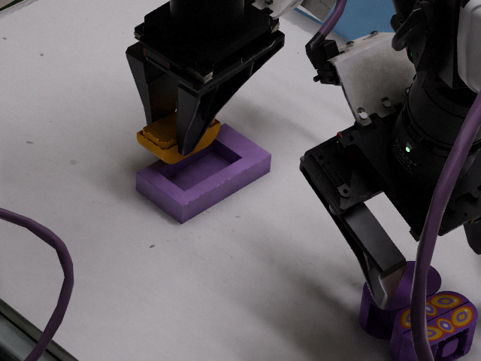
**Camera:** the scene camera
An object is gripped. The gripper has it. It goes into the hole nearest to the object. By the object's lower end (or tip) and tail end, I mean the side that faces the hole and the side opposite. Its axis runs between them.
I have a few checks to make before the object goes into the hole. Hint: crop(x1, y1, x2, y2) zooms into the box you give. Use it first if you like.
crop(20, 20, 260, 260)
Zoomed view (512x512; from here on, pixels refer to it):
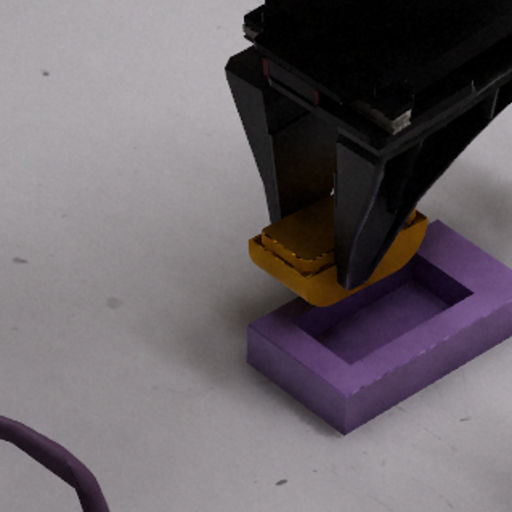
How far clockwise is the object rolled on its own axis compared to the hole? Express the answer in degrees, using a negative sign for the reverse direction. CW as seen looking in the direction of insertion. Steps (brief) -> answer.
Across its lower end, its midline runs from (307,249) to (364,288)
Matched to the hole, that would run from (307,248) to (364,288)
So it's rolled about 0°
So: 0
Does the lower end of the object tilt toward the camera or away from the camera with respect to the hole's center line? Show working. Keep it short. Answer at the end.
Lower end at (335,268)
10 mm back along its center line: (337,247)
If it were straight, that would be at (336,248)
The difference has a component of 0.7 px away from the camera
At about 1.65 px/mm, that's 0.7 / 1.65 = 0.4 mm
Its tail end leans asin(0.4 / 10) = 2° that way, so its lower end points toward the camera
So: Toward
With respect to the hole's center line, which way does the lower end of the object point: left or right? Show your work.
Lower end at (335,268)
10 mm back along its center line: (337,247)
If it were straight, that would be at (336,248)
The difference has a component of 0.8 px right
At about 2.63 px/mm, that's 0.8 / 2.63 = 0.3 mm
Its tail end leans asin(0.3 / 10) = 2° that way, so its lower end points left
So: Left
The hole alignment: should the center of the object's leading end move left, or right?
Right
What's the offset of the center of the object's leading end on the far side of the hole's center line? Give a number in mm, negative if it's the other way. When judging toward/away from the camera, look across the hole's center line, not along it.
15.3
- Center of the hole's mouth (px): (383,307)
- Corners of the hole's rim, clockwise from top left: (290,321), (414,251), (474,293), (350,365)
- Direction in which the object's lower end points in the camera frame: [-0.09, 0.79, 0.61]
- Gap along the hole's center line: 5.4 mm
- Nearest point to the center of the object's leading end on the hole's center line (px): (383,296)
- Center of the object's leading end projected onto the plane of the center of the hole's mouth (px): (335,279)
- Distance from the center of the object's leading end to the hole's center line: 24.1 mm
